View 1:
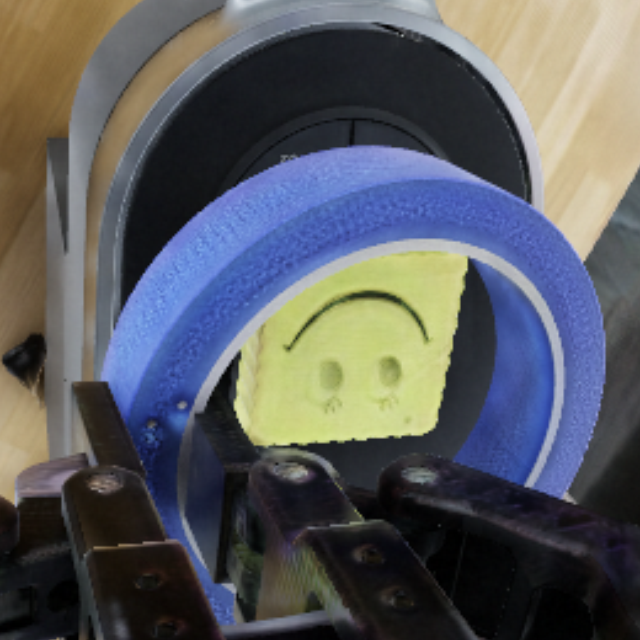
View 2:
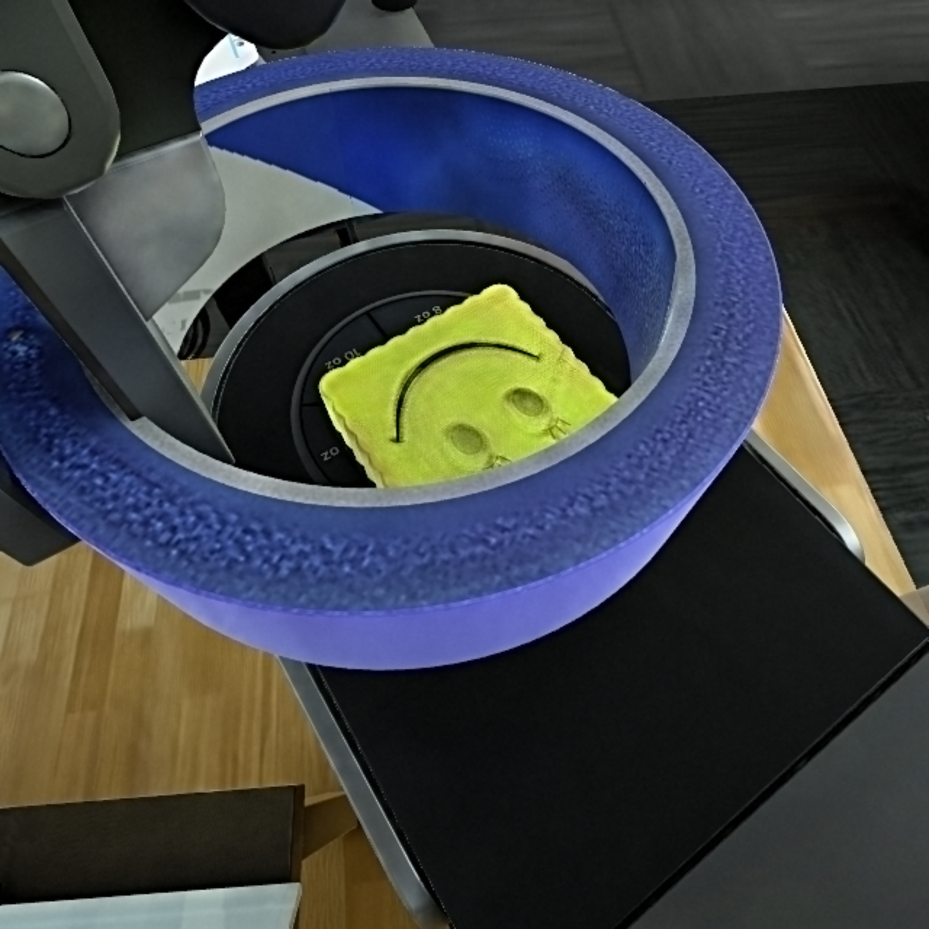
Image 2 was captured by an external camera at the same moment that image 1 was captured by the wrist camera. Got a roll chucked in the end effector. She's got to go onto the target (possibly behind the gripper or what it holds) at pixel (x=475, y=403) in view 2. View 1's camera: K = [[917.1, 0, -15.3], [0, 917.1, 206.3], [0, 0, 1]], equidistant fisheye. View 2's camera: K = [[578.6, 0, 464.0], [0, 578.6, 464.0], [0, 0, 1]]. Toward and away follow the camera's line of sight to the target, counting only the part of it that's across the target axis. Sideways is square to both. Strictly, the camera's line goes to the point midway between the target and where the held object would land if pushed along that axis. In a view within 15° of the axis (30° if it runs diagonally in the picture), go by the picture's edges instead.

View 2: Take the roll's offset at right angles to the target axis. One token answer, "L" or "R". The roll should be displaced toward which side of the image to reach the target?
R

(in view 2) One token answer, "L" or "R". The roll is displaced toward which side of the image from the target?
L

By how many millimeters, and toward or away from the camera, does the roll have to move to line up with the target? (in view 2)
3.5 mm away from the camera.

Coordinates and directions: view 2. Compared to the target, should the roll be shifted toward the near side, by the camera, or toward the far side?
Toward the far side, 3.5 mm.

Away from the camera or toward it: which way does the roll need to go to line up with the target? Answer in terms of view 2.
away

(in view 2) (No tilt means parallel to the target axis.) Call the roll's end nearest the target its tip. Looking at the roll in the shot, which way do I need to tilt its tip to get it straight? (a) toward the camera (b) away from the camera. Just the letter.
b

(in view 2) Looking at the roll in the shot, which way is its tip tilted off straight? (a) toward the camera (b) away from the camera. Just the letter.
a

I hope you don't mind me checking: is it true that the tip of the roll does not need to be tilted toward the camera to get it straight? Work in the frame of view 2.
Yes
